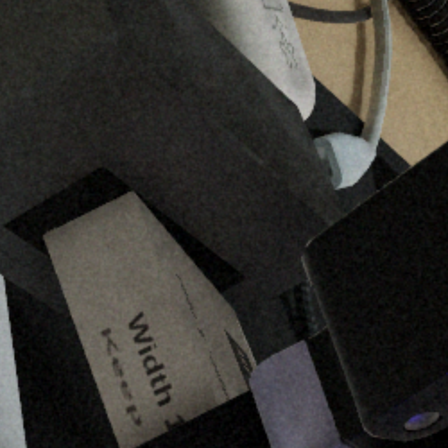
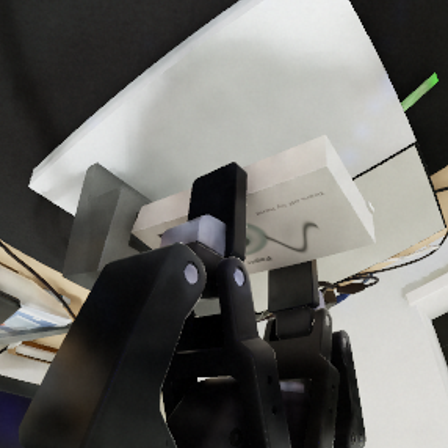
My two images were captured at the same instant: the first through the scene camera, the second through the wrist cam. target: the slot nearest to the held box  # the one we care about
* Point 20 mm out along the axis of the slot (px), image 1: (170, 355)

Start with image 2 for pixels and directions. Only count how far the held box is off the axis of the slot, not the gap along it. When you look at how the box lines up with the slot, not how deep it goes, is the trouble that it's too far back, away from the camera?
No

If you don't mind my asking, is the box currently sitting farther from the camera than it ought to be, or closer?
closer
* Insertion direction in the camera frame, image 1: [-0.32, -0.78, 0.54]
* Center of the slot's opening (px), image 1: (131, 253)
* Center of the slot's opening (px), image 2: (170, 251)
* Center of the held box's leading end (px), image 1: (143, 273)
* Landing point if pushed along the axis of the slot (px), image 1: (137, 260)
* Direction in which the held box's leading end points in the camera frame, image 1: [-0.33, -0.78, 0.53]
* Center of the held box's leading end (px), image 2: (170, 247)

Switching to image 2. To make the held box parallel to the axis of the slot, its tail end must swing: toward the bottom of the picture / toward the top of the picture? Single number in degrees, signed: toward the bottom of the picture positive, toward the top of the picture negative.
+0.3

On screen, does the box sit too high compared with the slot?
Yes

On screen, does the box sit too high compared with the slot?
Yes
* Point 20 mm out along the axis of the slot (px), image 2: (201, 244)

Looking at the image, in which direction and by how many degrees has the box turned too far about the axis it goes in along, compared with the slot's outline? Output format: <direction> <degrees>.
clockwise 7.4
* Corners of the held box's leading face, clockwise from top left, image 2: (141, 205), (204, 259), (198, 284), (130, 232)
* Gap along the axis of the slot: 2.7 mm
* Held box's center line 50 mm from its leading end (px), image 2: (256, 224)
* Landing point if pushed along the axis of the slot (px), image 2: (167, 248)
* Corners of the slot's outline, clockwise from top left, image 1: (2, 225), (102, 165), (247, 278), (156, 330)

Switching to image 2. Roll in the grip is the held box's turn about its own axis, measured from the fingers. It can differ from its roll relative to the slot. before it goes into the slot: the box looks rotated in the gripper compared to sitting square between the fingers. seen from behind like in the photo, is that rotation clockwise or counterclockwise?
clockwise

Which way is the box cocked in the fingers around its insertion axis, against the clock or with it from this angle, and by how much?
With the clock, 7.1°

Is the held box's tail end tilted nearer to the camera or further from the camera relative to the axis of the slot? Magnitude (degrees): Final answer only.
Nearer, 0.2°
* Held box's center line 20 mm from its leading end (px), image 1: (182, 376)

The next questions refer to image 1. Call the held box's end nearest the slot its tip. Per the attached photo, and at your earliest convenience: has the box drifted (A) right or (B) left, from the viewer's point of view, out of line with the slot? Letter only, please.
A

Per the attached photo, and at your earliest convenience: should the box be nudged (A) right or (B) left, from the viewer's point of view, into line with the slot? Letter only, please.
B
